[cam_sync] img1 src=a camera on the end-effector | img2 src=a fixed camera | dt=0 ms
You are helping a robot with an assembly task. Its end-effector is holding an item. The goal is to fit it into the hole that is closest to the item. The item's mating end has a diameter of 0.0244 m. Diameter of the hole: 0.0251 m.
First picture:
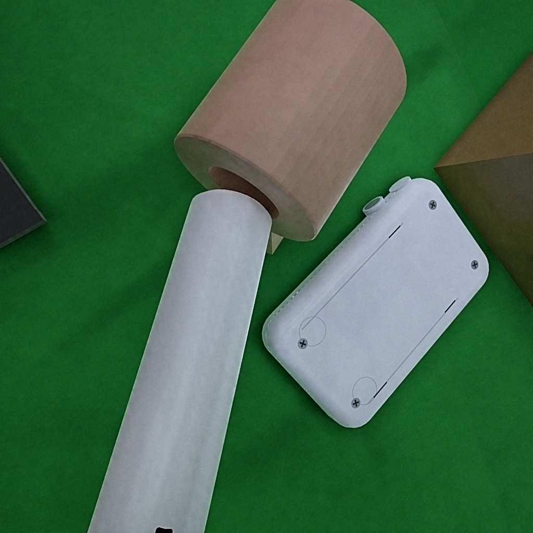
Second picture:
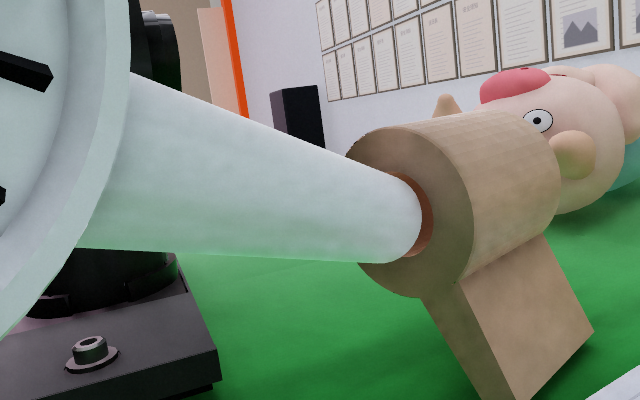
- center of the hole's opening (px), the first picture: (243, 193)
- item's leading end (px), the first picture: (232, 210)
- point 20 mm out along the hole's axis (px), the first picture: (206, 248)
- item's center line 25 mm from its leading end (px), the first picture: (211, 287)
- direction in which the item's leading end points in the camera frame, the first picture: [0.20, -0.90, 0.40]
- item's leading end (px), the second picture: (382, 219)
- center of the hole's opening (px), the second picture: (396, 214)
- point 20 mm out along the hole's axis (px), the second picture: (348, 232)
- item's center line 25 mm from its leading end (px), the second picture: (335, 209)
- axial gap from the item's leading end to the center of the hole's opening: 6.2 mm
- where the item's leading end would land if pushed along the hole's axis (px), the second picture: (396, 214)
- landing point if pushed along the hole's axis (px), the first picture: (244, 193)
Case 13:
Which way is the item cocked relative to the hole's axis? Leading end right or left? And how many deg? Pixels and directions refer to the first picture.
left, 17 degrees
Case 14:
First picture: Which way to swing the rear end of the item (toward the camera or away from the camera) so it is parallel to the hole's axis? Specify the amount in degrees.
away, 18 degrees
